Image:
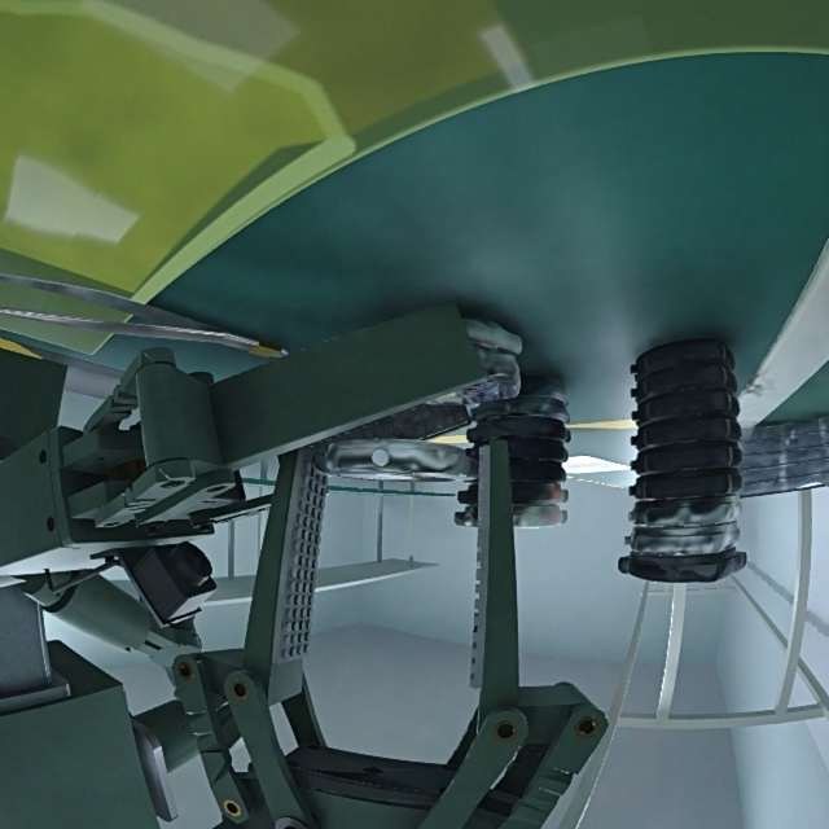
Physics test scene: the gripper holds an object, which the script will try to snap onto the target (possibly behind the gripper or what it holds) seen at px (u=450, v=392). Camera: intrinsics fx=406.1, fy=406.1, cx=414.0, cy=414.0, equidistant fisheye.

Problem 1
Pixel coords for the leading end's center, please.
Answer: [397, 448]
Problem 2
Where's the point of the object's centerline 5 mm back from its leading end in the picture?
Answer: [396, 464]
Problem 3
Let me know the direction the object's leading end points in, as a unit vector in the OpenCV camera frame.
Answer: [0.03, -0.98, 0.21]
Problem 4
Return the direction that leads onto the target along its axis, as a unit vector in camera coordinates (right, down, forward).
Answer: [0.02, -0.98, 0.21]
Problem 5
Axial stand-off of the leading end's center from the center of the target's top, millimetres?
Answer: 20.4 mm
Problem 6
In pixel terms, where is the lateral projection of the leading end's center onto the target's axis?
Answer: [450, 451]
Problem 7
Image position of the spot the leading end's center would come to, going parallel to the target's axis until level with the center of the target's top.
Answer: [399, 385]
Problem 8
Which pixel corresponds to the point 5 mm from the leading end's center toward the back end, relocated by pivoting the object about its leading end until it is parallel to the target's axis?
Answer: [396, 464]
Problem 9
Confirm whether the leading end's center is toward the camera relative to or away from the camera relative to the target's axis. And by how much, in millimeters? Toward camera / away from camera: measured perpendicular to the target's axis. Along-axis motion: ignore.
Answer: 6.6 mm toward
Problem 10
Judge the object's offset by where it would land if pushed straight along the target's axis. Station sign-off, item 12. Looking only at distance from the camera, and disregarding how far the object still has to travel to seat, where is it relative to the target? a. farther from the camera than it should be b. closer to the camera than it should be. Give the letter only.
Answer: b
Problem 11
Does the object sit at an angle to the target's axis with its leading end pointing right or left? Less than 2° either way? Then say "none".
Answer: none
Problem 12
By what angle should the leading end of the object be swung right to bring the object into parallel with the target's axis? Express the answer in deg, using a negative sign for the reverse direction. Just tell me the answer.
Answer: -1
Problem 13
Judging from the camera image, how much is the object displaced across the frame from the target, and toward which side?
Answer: 17.2 mm toward the left
